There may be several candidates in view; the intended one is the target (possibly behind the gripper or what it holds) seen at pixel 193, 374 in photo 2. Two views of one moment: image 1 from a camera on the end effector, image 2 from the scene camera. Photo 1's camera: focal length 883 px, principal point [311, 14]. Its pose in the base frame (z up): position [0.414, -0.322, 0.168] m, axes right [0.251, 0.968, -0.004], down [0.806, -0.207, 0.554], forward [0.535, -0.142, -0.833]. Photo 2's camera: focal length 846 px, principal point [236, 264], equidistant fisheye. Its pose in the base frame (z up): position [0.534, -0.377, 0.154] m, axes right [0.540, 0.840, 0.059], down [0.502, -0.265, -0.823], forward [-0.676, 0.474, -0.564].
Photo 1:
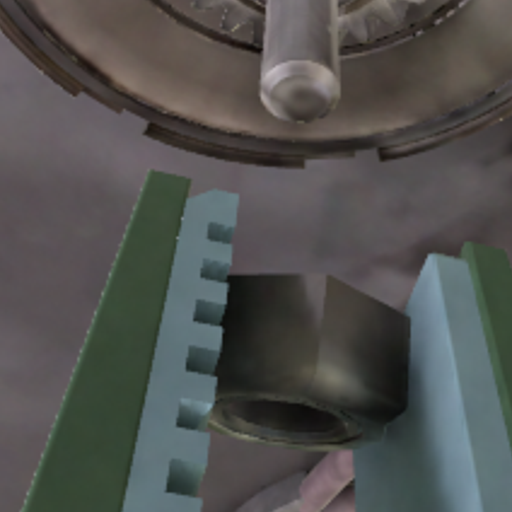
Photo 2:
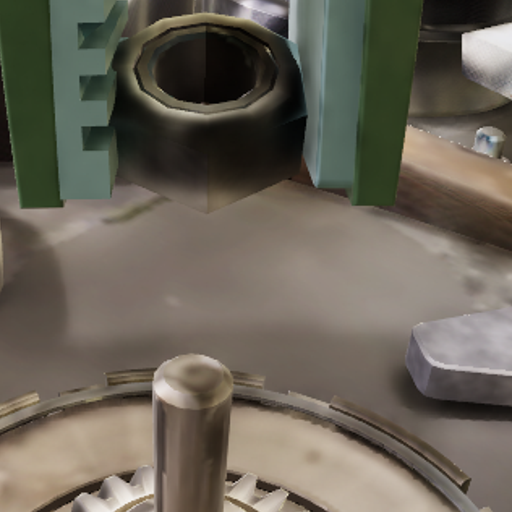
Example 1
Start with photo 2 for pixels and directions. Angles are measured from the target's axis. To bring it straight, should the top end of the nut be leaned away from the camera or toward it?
Lean it 18 degrees away from the camera.

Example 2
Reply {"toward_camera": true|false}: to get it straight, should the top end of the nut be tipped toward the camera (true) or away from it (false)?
{"toward_camera": false}

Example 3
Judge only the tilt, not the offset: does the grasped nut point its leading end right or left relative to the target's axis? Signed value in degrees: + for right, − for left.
+1
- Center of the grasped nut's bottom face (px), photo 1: [297, 317]
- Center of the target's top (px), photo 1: [299, 99]
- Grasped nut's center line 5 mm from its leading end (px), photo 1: [290, 377]
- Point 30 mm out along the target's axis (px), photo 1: [294, 326]
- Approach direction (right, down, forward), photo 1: [0.00, -0.55, 0.83]
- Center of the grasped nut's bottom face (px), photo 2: [205, 136]
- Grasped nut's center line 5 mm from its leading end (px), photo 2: [205, 95]
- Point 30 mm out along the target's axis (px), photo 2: [203, 129]
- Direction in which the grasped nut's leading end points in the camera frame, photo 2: [-0.04, 0.61, 0.79]
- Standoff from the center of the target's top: 29.2 mm
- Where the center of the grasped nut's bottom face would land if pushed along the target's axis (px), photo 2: [195, 372]
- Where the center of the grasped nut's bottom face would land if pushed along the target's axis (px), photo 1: [302, 98]

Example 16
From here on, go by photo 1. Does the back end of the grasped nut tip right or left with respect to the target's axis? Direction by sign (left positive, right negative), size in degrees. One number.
+6
